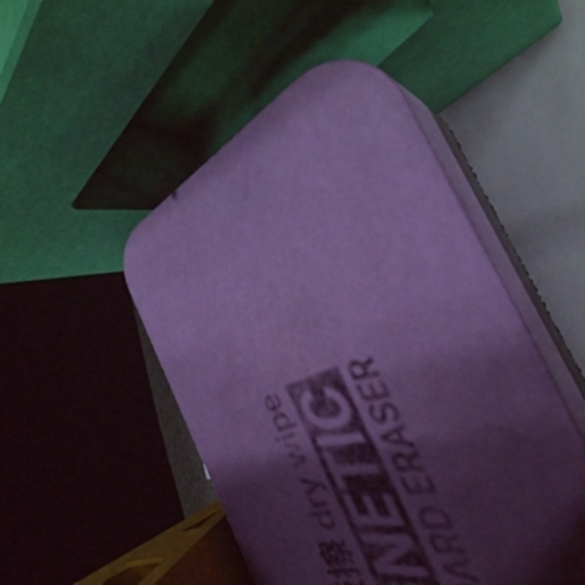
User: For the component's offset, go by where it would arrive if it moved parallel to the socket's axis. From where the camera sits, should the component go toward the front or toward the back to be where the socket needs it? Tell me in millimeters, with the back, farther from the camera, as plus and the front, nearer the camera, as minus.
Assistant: -4.5 mm
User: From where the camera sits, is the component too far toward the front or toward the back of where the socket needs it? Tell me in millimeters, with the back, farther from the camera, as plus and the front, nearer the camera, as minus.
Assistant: +4.5 mm
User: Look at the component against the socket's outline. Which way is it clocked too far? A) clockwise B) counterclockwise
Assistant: A
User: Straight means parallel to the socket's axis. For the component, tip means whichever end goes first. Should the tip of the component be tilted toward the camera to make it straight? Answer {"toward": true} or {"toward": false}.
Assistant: {"toward": false}
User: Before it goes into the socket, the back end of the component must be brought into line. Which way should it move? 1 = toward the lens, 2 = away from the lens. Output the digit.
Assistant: 1
